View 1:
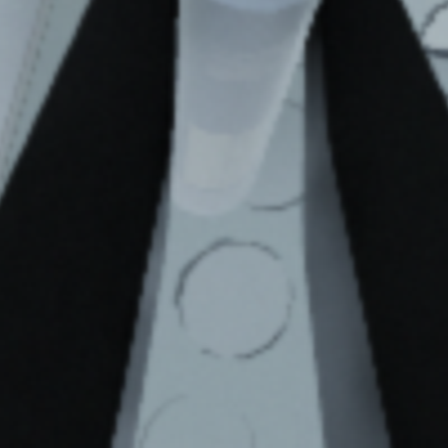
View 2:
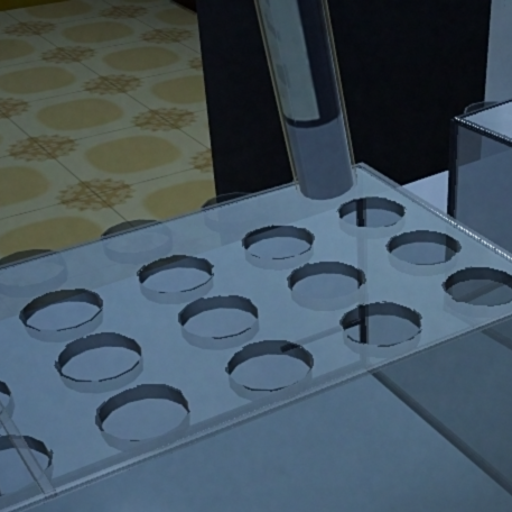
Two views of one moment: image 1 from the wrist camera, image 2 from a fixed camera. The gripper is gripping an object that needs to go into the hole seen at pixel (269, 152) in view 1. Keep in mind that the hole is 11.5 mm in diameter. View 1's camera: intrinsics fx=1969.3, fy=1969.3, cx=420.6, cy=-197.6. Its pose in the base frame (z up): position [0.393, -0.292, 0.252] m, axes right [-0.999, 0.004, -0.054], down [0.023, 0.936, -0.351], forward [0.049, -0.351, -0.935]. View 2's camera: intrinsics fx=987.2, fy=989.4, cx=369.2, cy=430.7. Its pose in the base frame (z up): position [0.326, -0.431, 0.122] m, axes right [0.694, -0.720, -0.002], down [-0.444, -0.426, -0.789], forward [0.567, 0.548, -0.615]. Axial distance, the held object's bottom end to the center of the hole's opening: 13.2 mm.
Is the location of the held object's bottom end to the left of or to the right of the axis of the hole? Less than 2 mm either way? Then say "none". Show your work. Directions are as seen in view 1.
Bottom at (208, 167), hole at (269, 152)
Gap along the axis ≈ 13.2 mm
Pushed straight in, it lands at (227, 189)
Its miss has a component of 41.2 px to the left
Scale that way ≈ 9.41 px/mm
Offset = 41.2 / 9.41 = 4.4 mm
=> left

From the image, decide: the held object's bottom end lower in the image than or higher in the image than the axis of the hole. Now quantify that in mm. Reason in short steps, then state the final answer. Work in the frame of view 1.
Bottom at (208, 167), hole at (269, 152)
Gap along the axis ≈ 13.2 mm
Pushed straight in, it lands at (227, 189)
Its miss has a component of 37.1 px toward the bottom of the picture
Scale that way ≈ 9.49 px/mm
Offset = 37.1 / 9.49 = 3.9 mm
=> lower, 3.9 mm

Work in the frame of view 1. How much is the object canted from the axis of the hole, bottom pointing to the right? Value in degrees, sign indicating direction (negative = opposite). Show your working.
Bottom at (208, 167)
50 mm back along its center line: (231, 58)
If it were straight, that would be at (105, 49)
The difference has a component of 124.2 px to the right
At about 13.16 px/mm, that's 124.2 / 13.16 = 9.4 mm
Its back end leans asin(9.4 / 50) = 11° that way, so its bottom points to the left
=> -11

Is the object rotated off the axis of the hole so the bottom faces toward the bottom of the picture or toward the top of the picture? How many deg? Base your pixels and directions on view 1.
up, 1°
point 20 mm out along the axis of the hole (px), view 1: (243, 113)
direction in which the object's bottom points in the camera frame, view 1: [-0.14, 0.34, 0.93]
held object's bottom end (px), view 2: (327, 185)
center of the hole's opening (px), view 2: (326, 280)
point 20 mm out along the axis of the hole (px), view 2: (322, 158)
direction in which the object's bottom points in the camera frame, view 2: [0.14, 0.70, 0.70]
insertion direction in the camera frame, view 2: [0.00, 0.79, 0.61]
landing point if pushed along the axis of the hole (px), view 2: (329, 262)

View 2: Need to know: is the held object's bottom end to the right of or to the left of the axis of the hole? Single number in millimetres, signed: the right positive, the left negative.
+0.5
